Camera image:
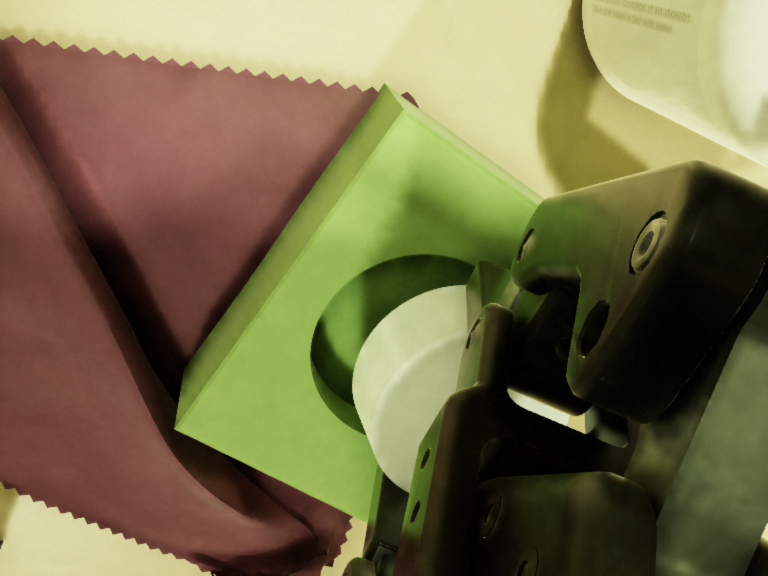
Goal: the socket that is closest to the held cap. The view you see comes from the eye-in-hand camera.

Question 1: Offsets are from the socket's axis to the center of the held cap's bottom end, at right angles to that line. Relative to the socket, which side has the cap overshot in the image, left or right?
Right
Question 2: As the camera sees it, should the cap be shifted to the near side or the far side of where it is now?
the near side
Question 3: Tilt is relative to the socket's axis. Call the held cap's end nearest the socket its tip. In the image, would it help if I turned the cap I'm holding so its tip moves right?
Yes
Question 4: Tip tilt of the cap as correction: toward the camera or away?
As correction, the tip should be tilted 5° away from the camera.
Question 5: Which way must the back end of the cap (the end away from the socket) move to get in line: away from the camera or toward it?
Toward it
